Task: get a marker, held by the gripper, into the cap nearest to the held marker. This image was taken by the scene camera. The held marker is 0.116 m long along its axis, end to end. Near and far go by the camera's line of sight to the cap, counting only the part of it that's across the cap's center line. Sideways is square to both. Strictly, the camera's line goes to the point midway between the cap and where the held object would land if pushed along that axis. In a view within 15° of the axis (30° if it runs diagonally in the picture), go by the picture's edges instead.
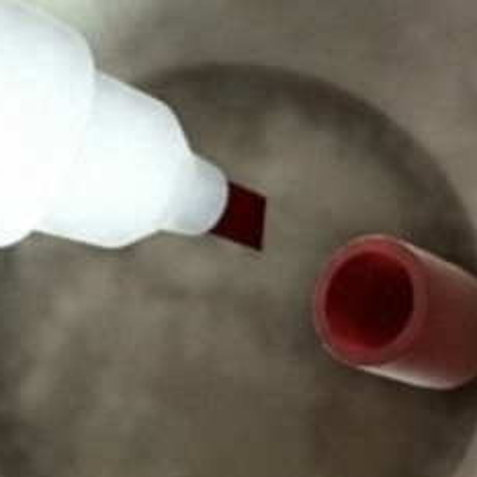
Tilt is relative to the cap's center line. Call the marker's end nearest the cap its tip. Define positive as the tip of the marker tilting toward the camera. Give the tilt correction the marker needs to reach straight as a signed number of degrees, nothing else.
-2
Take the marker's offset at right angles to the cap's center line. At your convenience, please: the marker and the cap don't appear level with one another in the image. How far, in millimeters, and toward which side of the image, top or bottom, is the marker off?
Toward the top, 2.8 mm
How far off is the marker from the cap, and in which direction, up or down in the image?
2.8 mm up
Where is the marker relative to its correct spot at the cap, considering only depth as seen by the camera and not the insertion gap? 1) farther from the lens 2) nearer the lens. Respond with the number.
2
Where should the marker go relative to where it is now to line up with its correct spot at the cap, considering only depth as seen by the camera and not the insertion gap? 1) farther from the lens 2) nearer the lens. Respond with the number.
1
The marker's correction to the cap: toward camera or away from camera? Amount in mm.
Away from camera, 0.9 mm.
